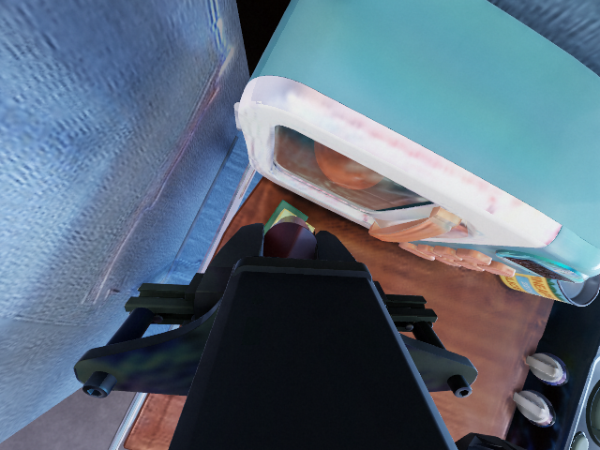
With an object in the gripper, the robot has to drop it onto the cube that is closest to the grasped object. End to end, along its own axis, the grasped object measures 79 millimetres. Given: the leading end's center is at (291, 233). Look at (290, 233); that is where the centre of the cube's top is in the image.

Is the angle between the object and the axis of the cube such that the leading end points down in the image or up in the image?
Up
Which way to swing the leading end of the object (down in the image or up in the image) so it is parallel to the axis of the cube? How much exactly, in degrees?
5° down
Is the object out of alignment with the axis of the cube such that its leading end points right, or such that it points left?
Right
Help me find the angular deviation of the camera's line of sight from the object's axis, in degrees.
7
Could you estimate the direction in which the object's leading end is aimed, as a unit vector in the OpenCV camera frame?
[-0.02, -0.08, 1.00]
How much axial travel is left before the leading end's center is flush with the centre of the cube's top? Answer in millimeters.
Hard to tell from nearly end-on: probably 0 to 17 mm. A side view would settle it.
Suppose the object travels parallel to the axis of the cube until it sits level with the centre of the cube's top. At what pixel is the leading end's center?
(290, 233)
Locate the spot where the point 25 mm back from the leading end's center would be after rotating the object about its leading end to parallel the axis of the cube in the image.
(296, 234)
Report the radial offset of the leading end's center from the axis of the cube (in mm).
0
